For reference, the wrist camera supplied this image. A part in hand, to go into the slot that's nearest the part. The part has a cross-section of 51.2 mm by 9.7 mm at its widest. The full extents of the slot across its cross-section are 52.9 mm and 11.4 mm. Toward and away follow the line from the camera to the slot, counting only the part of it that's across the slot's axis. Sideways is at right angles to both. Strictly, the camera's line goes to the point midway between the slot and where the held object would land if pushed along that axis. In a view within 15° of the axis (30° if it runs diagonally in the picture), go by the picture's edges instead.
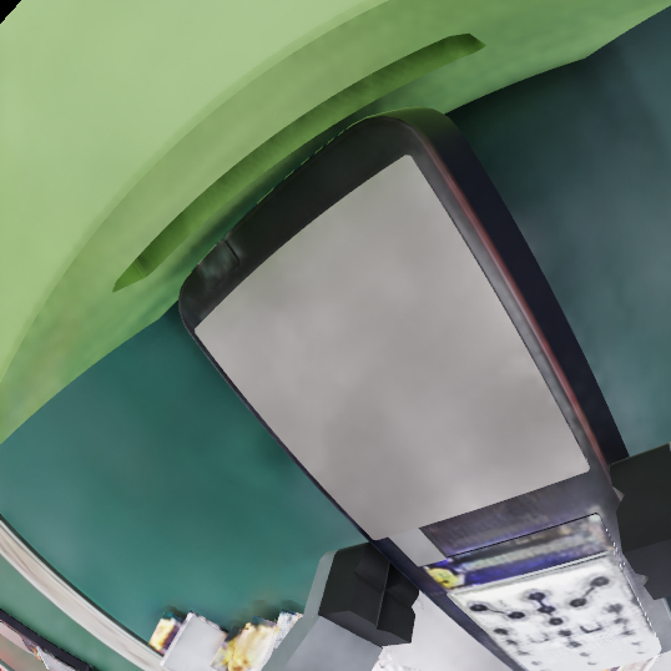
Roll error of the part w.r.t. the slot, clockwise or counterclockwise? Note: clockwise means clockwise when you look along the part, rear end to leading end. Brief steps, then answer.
Across its leading end, its midline runs from (186, 284) to (405, 94)
Matched to the slot, that would run from (167, 293) to (412, 102)
So it's rolled about 14° counterclockwise
So: Counterclockwise
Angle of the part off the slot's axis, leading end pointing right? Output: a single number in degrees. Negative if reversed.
-1
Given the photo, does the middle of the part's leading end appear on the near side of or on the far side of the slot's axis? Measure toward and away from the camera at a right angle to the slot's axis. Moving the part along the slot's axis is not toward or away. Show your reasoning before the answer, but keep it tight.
Leading end at (271, 196), slot at (277, 149)
Gap along the axis ≈ 2.2 mm
Pushed straight in, it lands at (264, 184)
Its miss has a component of 21.8 px to the far side
Scale that way ≈ 1.66 px/mm
Offset = 21.8 / 1.66 = 13.1 mm
So: Far side
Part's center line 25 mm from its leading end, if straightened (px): (365, 335)
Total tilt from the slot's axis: 4 degrees
